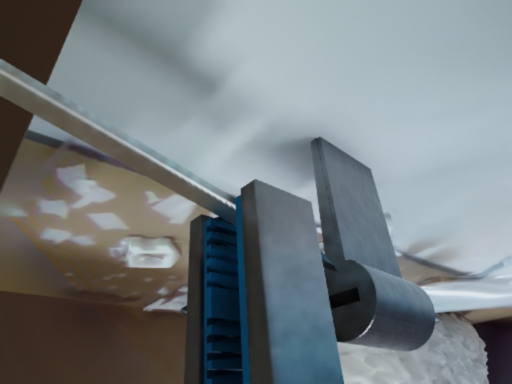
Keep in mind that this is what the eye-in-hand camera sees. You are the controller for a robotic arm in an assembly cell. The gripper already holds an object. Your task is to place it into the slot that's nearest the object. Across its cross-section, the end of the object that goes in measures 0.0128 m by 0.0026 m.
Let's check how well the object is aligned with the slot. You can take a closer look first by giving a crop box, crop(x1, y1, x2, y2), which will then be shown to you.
crop(300, 210, 410, 320)
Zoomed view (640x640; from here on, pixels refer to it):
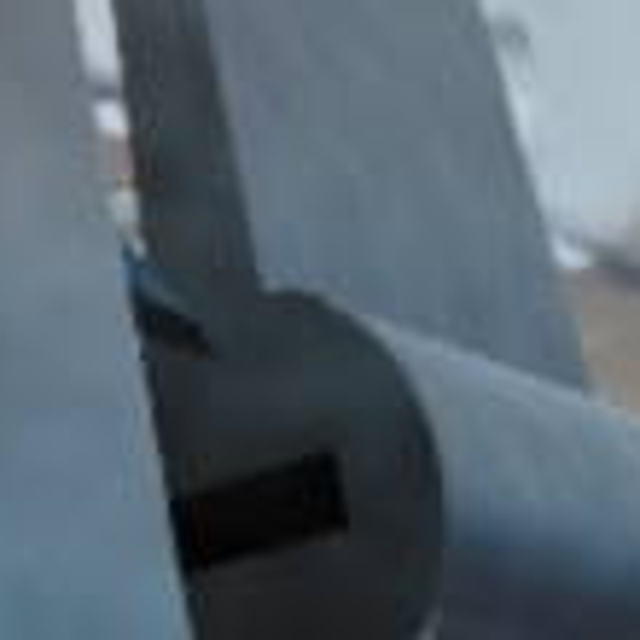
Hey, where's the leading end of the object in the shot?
(220, 362)
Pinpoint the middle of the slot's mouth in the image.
(238, 518)
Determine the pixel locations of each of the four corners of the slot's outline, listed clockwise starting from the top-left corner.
(136, 510), (334, 448), (349, 528), (147, 585)
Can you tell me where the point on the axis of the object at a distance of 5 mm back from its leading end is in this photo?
(165, 330)
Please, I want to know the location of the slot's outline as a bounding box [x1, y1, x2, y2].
[136, 448, 349, 585]
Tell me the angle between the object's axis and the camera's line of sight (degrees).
46°
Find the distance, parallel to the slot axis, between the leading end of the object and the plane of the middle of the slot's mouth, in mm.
6.4 mm
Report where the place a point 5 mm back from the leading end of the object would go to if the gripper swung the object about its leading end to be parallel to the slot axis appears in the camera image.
(169, 344)
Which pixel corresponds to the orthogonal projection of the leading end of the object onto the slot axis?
(174, 501)
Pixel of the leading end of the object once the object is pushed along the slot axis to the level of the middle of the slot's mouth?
(283, 382)
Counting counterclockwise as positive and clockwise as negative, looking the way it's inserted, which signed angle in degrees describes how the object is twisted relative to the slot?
-19°
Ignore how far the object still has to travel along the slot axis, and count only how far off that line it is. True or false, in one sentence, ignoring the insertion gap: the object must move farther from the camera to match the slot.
True, it must move farther from the camera.
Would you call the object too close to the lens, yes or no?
Yes
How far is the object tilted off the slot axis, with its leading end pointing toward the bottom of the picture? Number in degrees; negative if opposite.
+9
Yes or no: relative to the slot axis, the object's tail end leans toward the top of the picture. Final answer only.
yes
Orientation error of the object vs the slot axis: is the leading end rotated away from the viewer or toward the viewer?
toward
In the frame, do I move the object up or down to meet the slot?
down
